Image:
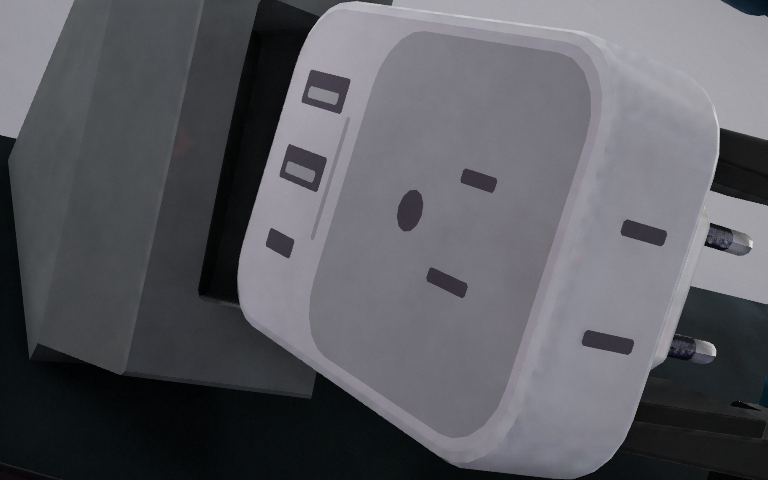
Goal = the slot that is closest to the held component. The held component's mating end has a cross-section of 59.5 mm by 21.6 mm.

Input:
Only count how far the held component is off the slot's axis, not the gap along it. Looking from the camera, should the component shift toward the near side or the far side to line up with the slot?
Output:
Far side
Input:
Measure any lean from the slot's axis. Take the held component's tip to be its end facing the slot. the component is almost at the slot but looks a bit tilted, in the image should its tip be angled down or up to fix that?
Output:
its tip should be angled down.
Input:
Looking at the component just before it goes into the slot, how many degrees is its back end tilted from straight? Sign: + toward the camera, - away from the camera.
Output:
+7°
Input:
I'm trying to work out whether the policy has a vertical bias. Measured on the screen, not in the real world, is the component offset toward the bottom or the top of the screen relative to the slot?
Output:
Bottom
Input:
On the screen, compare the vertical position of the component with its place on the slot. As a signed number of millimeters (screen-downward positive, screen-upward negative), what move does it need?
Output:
-0.8 mm
